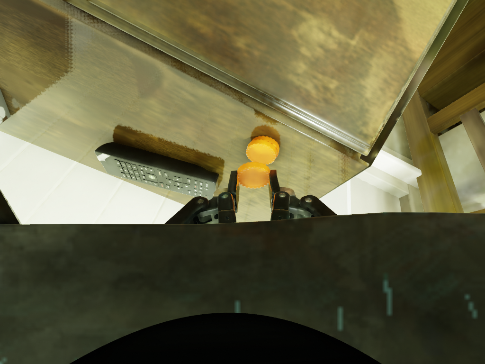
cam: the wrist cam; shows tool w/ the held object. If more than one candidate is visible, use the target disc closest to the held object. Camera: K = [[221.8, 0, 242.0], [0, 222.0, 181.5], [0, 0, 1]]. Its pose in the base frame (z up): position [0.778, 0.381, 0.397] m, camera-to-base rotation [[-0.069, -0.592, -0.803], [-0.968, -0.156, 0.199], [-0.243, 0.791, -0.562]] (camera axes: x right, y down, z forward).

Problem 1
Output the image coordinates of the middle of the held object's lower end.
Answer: (253, 172)
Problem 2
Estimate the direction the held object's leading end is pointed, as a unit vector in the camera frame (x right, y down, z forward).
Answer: [0.03, -0.79, 0.61]
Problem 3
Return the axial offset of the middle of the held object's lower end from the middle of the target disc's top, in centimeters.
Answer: 3.06
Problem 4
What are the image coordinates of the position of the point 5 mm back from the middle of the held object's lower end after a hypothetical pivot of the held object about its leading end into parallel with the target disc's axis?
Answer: (252, 177)
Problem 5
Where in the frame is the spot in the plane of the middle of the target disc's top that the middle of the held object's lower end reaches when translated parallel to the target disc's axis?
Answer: (260, 149)
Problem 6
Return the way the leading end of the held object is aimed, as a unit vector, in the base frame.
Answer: [-0.03, 0.22, -0.98]
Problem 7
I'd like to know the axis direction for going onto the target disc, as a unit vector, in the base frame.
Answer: [0.00, 0.00, -1.00]
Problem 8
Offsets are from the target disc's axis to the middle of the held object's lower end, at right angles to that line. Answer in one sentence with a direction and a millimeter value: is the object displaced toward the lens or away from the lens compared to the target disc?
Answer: It is displaced 7.5 mm toward the lens.
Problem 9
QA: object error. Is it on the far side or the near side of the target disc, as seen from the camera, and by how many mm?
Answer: Near side, 7.5 mm
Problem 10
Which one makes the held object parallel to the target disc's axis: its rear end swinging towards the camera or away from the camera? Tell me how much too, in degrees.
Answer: 4 deg away
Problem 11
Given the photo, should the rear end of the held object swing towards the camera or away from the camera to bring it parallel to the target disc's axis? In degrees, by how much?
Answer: 4 deg away
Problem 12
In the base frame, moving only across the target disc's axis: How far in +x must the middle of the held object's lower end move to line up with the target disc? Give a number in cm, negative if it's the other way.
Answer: -0.77
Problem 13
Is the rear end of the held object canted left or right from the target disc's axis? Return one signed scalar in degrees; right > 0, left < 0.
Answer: +12
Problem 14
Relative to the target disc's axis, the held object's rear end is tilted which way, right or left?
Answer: Right
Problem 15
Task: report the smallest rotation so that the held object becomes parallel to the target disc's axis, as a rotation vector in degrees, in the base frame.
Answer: [-12, -1, 0]
